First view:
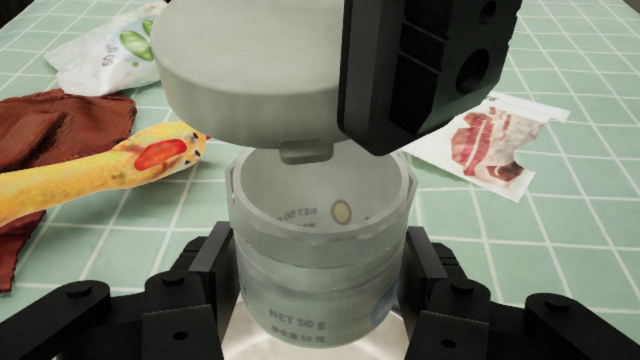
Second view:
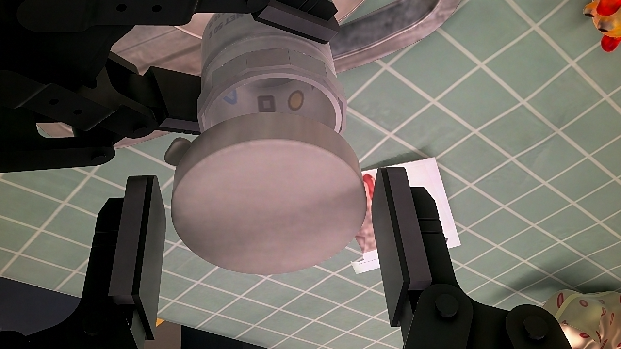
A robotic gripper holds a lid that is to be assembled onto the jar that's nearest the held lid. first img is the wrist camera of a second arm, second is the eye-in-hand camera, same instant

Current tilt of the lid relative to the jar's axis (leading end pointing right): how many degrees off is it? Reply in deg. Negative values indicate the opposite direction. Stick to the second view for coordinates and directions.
1
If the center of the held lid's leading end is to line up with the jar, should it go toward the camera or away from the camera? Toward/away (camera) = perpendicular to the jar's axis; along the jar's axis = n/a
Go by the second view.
away
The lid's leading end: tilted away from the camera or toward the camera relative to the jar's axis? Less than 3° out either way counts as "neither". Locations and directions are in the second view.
away
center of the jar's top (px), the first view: [321, 171]
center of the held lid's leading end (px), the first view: [296, 71]
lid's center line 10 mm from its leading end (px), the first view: [291, 25]
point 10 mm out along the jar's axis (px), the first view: [322, 139]
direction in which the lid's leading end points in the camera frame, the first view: [0.05, 0.72, 0.69]
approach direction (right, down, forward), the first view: [-0.02, 0.78, 0.62]
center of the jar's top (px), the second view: [274, 126]
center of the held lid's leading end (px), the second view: [262, 183]
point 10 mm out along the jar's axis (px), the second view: [276, 148]
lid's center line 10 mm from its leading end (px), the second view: [263, 209]
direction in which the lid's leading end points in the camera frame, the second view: [-0.08, -0.68, 0.73]
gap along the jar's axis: 34.2 mm
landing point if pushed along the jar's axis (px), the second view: [256, 101]
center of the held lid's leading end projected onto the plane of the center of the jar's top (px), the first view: [297, 200]
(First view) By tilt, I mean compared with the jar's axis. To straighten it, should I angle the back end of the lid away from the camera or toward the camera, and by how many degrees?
Away from the camera, 5 degrees
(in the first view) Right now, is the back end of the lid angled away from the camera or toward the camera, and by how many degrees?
Toward the camera, 5 degrees
